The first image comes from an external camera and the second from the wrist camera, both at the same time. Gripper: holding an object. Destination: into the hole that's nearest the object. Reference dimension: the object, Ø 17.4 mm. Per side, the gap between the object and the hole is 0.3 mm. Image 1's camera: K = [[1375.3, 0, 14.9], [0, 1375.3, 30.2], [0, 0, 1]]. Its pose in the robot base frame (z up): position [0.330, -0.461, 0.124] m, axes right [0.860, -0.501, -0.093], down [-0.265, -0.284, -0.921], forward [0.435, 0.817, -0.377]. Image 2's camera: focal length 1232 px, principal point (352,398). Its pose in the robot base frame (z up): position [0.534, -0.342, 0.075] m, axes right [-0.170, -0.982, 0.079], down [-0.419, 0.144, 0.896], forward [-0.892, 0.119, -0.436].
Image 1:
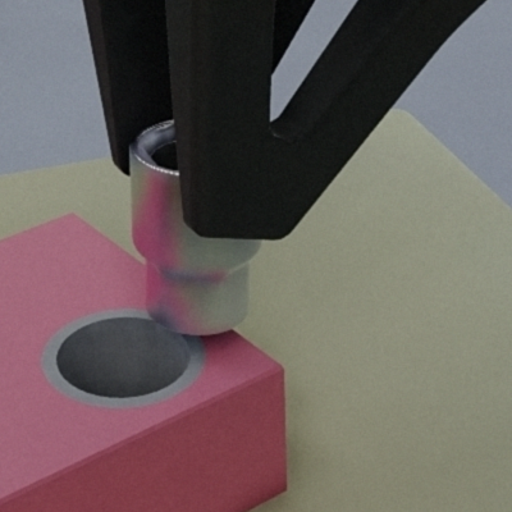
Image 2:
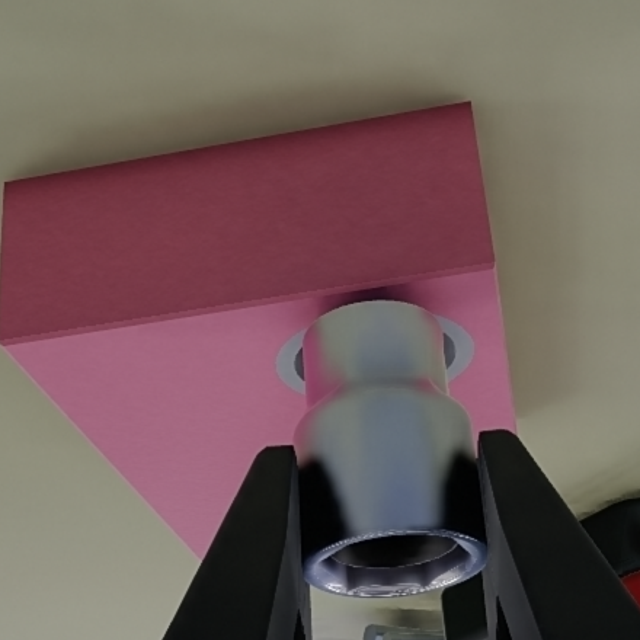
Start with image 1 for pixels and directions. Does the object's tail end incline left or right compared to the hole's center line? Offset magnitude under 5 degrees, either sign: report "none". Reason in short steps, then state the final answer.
Leading end at (197,306)
10 mm back along its center line: (197,242)
If it were straight, that would be at (194,243)
The difference has a component of 2.9 px right
At about 7.48 px/mm, that's 2.9 / 7.48 = 0.4 mm
Its tail end leans asin(0.4 / 10) = 2° that way, so its leading end points left
=> none
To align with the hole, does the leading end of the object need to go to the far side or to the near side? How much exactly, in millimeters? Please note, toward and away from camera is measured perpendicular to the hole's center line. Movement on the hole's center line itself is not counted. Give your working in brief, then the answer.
Image 1: leading end at (197,306), hole at (123,355)
Image 2: leading end at (372,337), hole at (375,359)
Let g be the gap along the axis, d the offset away from image 1's camera, and s the offset to the right in image 1
s ≈ 10.5 mm
In image 1 it looks 6.0 mm out along the axis: 0.81 g + 0.58 d - 0.02 s = 6.0
In image 2 it looks -0.1 mm across the axis (right is positive): -0.89 d + 0.46 s = -0.1
Solving: g = 3.7 mm, d = 5.5 mm
=> 5.5 mm to the near side
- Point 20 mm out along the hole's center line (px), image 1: (113,227)
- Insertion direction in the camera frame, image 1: [0.09, 0.92, 0.38]
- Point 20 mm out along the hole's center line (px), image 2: (391,528)
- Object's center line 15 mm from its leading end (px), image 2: (386,471)
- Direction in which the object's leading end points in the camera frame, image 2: [-0.08, -0.88, 0.47]
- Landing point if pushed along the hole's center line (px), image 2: (369,306)
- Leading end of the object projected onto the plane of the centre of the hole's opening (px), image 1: (198,328)
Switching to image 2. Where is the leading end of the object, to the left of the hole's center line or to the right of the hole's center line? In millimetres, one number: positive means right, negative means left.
-0.1
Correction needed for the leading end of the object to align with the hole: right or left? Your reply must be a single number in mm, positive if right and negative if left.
0.1
